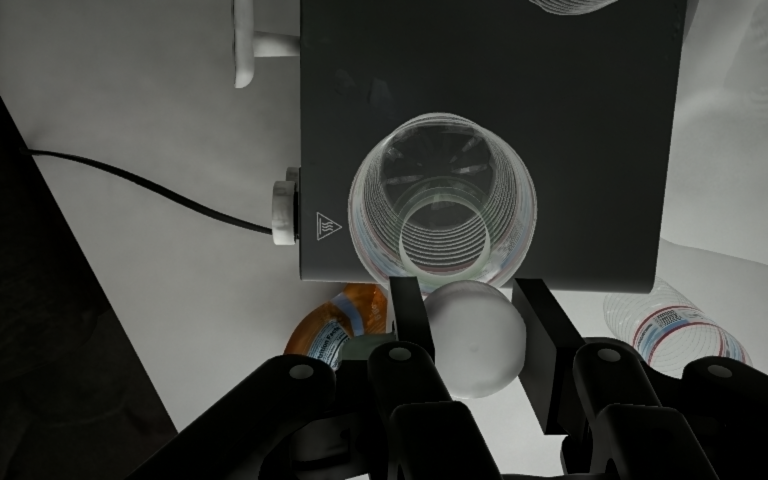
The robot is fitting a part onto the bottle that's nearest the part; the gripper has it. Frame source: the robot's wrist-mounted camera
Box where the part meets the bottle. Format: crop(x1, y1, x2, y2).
crop(330, 80, 730, 480)
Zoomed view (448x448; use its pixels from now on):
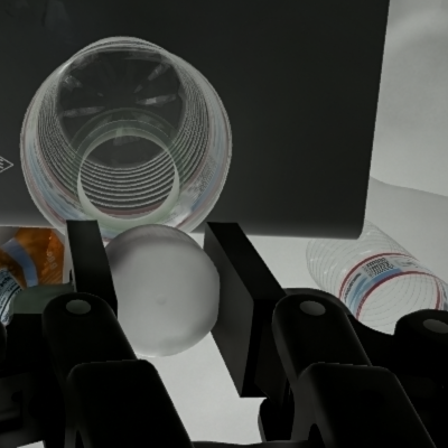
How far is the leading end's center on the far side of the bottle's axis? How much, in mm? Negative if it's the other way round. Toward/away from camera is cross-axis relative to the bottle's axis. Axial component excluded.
20.0
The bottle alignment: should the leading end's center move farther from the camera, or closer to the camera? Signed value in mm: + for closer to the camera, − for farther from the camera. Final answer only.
20.0
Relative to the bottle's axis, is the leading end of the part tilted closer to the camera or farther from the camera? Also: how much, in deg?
Farther, 2 degrees
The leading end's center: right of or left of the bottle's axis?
Right
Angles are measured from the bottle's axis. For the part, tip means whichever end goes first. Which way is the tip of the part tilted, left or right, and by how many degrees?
Left, 8 degrees
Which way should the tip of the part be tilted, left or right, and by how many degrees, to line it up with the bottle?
Right, 8 degrees
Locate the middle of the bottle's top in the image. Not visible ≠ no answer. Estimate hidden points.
(127, 176)
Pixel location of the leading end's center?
(151, 283)
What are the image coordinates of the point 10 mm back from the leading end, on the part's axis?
(160, 297)
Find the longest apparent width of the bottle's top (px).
113 px
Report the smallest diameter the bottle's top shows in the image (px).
108 px
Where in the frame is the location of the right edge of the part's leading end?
(211, 275)
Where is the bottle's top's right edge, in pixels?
(184, 170)
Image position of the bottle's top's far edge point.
(133, 230)
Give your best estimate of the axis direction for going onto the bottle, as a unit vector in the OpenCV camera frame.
[0.07, -0.22, 0.97]
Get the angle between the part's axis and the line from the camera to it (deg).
21 degrees
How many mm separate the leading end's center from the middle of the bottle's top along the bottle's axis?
Hard to tell from nearly end-on: probably 10 to 29 mm. A look from the side would settle it.
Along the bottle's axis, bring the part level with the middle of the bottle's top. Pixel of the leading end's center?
(147, 251)
